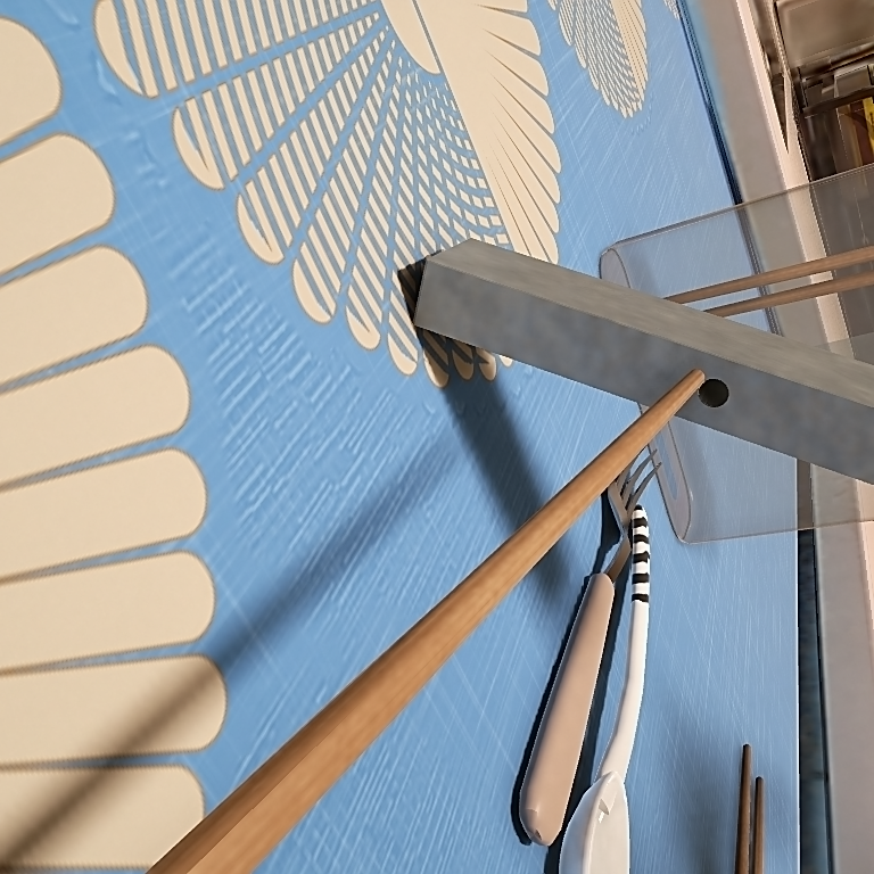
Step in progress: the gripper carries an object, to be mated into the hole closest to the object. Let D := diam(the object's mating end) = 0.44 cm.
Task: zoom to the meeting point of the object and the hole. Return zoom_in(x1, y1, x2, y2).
zoom_in(640, 290, 770, 420)
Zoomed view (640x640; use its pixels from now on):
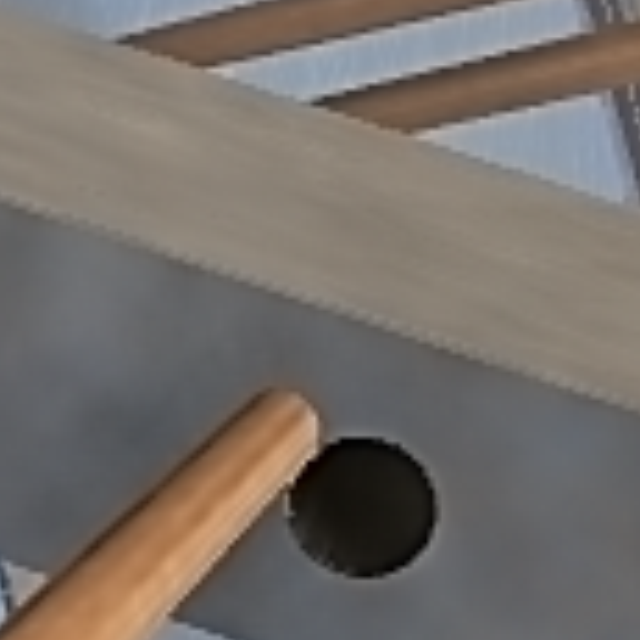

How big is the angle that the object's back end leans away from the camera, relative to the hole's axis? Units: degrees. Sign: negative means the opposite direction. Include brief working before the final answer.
Leading end at (285, 420)
10 mm back along its center line: (210, 496)
If it were straight, that would be at (254, 488)
The difference has a component of 25.0 px away from the camera
At about 22.18 px/mm, that's 25.0 / 22.18 = 1.1 mm
Its back end leans asin(1.1 / 10) = 6° that way, so its leading end points towards the camera
Answer: 6

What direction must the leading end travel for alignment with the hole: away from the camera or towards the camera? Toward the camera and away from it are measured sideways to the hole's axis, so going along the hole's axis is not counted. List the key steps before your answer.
Leading end at (285, 420), hole at (361, 508)
Gap along the axis ≈ 4.2 mm
Pushed straight in, it lands at (297, 394)
Its miss has a component of 84.0 px towards the camera
Scale that way ≈ 21.08 px/mm
Offset = 84.0 / 21.08 = 4.0 mm
Answer: Away
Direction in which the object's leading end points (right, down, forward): [0.54, -0.38, 0.76]
